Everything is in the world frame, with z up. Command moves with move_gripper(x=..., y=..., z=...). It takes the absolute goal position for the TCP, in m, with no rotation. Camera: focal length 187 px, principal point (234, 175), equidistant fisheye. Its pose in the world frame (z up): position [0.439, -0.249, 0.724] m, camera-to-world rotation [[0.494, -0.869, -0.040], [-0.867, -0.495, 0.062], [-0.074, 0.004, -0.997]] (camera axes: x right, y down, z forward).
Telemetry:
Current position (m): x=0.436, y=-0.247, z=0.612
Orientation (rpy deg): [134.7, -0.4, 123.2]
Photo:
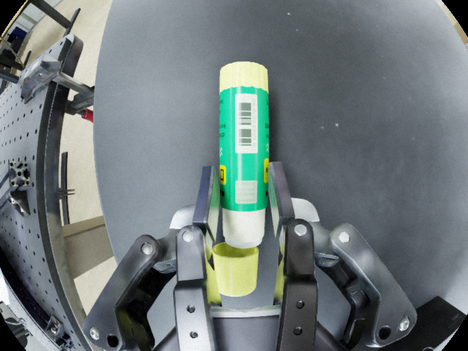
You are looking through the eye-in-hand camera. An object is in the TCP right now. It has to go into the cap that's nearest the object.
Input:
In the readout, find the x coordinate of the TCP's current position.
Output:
0.436

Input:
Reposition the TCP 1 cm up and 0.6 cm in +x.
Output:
move_gripper(x=0.442, y=-0.247, z=0.622)
